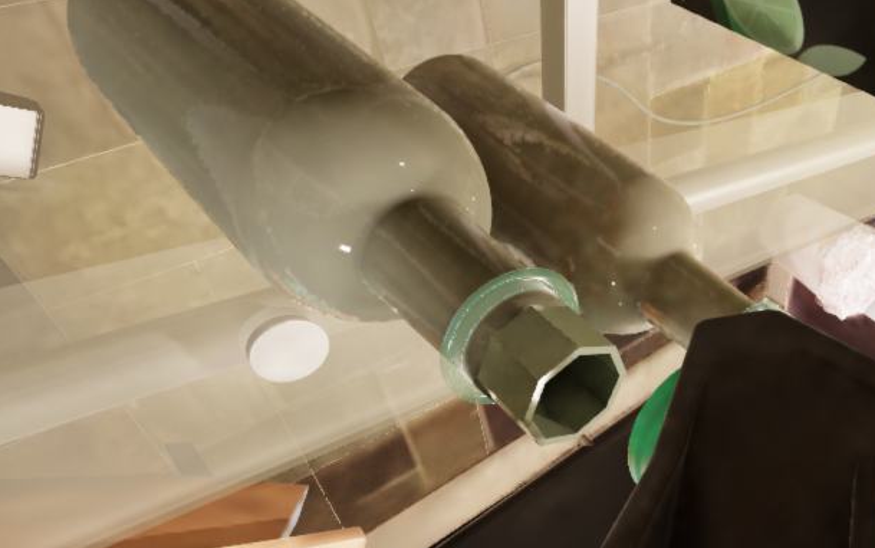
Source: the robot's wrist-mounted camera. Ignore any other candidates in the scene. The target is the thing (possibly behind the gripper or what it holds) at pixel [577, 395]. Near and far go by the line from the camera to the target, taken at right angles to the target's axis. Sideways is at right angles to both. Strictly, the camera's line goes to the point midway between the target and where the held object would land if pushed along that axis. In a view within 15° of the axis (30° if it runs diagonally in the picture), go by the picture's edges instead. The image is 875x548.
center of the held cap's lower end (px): (702, 428)
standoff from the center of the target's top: 21 mm
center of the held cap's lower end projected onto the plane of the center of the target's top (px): (614, 353)

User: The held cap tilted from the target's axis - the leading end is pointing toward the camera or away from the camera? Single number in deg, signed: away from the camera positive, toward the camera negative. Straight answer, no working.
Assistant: 17

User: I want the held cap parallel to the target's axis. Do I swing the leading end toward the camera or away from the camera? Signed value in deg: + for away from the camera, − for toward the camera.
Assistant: -17
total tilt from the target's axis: 17°
